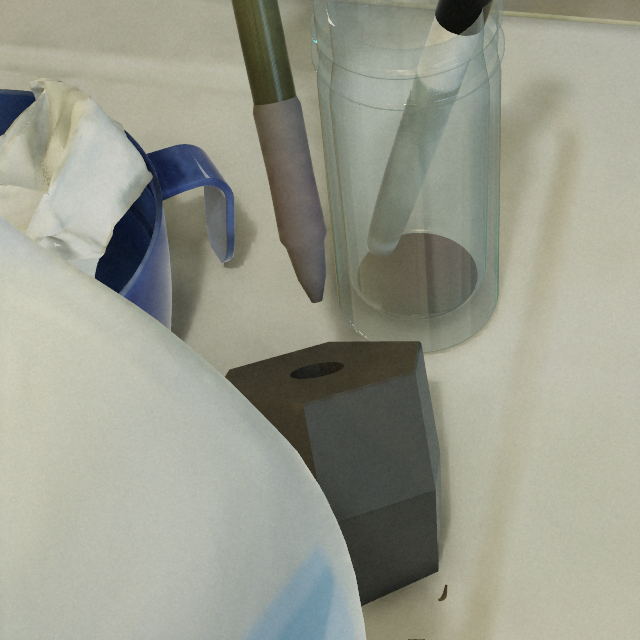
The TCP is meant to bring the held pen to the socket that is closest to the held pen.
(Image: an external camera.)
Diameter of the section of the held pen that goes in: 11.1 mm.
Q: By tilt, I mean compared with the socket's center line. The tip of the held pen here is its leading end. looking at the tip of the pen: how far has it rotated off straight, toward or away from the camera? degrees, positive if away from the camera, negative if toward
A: +3°

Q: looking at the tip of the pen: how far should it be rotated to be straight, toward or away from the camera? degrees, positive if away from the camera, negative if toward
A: -3°

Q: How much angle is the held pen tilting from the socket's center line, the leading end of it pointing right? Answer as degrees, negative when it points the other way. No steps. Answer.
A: 1

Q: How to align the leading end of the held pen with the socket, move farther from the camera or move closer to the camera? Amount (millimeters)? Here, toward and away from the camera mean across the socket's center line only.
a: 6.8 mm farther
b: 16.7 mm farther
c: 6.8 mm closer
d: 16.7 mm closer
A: c

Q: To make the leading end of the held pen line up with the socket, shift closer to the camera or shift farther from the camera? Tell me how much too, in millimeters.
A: closer, 6.8 mm
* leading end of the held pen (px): (317, 301)
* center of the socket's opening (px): (317, 370)
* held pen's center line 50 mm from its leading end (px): (272, 91)
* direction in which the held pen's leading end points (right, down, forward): [0.20, 0.94, 0.27]
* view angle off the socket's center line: 76 deg
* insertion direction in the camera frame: [0.18, 0.96, 0.21]
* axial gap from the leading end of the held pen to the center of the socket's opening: 14.6 mm
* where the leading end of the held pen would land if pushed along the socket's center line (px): (328, 361)
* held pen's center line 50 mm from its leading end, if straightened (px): (277, 89)
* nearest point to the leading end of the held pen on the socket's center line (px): (305, 309)
